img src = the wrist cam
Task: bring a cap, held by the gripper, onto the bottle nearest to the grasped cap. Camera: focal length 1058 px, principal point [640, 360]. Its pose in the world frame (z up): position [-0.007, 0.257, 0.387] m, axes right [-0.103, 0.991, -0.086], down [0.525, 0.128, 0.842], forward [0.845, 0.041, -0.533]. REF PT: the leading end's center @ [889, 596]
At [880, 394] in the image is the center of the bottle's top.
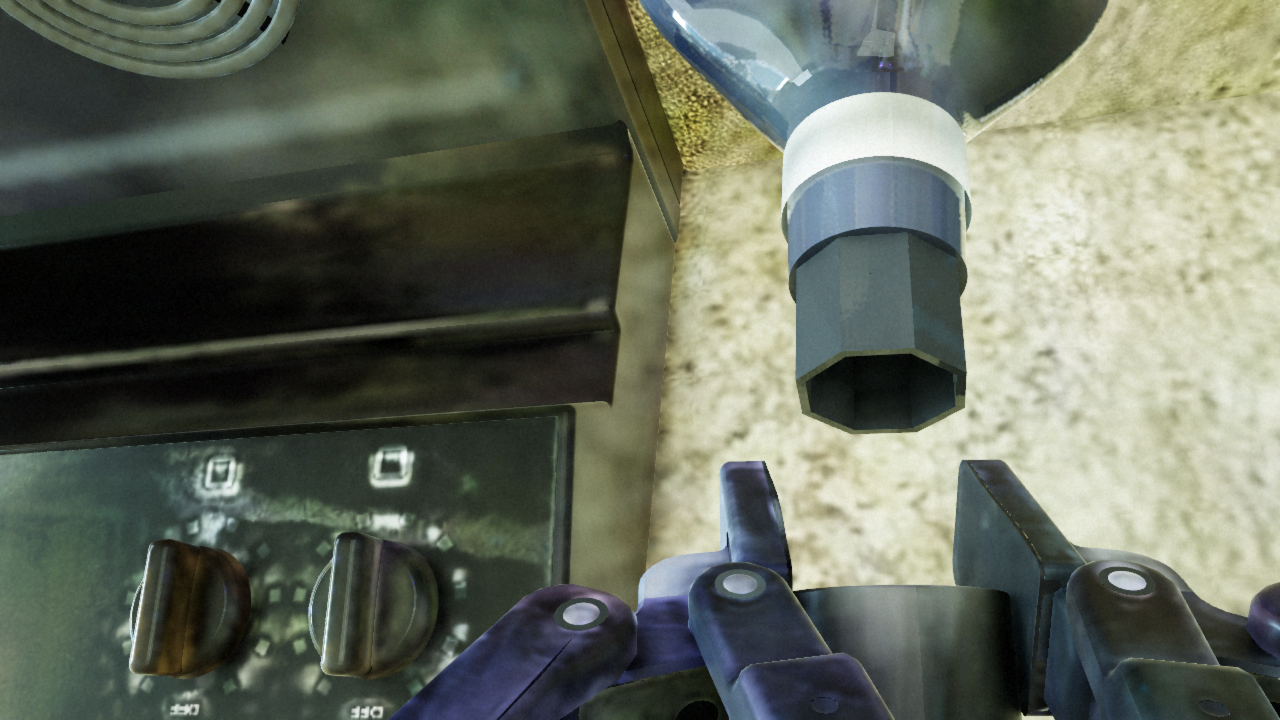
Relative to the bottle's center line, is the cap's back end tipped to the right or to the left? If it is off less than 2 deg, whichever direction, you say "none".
none
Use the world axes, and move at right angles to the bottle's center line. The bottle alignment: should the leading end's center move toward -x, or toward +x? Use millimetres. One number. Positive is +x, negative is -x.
-3
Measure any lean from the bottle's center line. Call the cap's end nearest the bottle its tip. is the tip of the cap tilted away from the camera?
no
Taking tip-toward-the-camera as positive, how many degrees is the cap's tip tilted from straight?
15 degrees
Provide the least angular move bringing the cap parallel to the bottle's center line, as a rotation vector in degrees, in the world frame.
[6, -14, 0]
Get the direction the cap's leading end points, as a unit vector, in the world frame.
[-0.24, -0.10, -0.97]
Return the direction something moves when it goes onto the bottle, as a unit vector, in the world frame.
[0.00, 0.00, -1.00]
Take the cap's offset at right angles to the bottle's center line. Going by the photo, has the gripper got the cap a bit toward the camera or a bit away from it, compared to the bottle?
A bit away from the camera, 3 mm.
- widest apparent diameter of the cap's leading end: 237 px
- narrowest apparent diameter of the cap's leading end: 22 px
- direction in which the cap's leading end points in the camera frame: [0.01, -0.95, 0.31]
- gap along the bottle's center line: 31 mm
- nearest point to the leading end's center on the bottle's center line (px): [888, 587]
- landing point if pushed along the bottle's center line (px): [881, 405]
